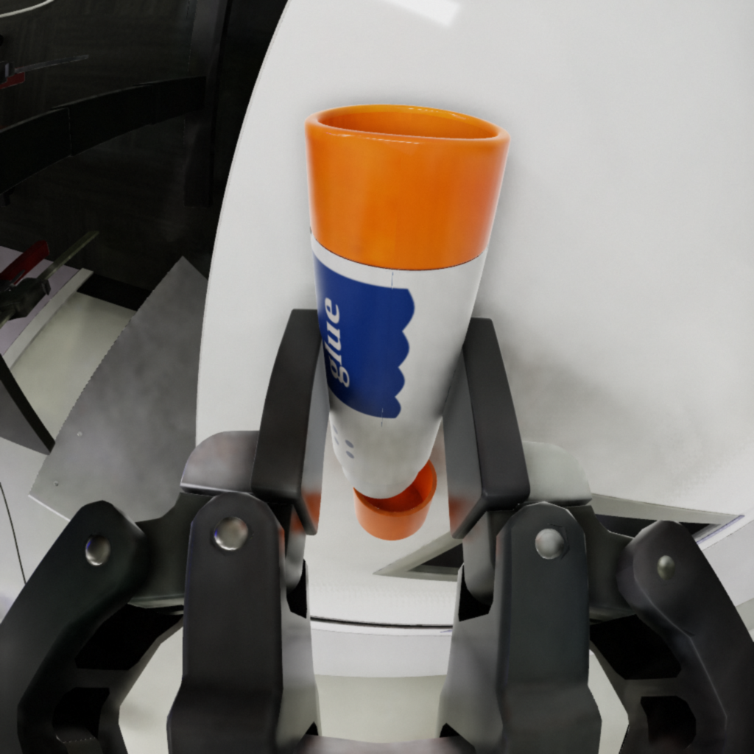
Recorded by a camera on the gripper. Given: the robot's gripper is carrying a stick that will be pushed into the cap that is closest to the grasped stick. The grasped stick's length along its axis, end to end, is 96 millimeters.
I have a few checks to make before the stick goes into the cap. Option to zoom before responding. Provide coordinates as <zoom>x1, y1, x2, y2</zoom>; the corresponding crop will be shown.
<zoom>90, 110, 550, 570</zoom>
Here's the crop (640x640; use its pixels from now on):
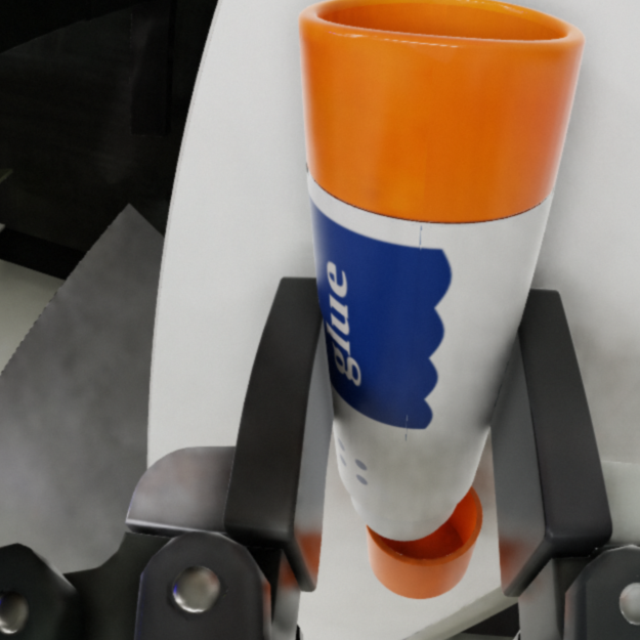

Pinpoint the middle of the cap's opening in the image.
[424, 511]

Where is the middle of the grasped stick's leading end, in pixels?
[403, 497]

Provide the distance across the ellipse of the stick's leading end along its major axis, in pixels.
94 px

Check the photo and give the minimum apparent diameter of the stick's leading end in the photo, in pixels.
83 px

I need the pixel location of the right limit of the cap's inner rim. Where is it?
[477, 514]

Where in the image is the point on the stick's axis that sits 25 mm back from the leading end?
[409, 436]

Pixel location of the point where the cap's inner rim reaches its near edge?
[420, 559]

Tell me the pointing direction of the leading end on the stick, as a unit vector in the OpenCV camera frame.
[-0.03, 0.65, 0.76]

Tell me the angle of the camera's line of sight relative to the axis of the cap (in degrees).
29°

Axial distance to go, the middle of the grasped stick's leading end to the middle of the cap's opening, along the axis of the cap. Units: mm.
4.6 mm

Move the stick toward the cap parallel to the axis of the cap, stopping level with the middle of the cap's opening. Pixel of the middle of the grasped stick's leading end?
[403, 507]

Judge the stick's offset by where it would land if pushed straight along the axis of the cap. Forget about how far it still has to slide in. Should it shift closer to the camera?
Yes

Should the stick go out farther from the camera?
No

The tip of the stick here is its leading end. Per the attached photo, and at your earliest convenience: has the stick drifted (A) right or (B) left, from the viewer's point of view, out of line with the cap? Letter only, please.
B

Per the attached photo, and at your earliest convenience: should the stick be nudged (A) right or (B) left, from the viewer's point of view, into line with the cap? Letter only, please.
A

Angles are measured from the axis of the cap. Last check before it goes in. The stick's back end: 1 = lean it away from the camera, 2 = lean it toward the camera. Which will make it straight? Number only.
1
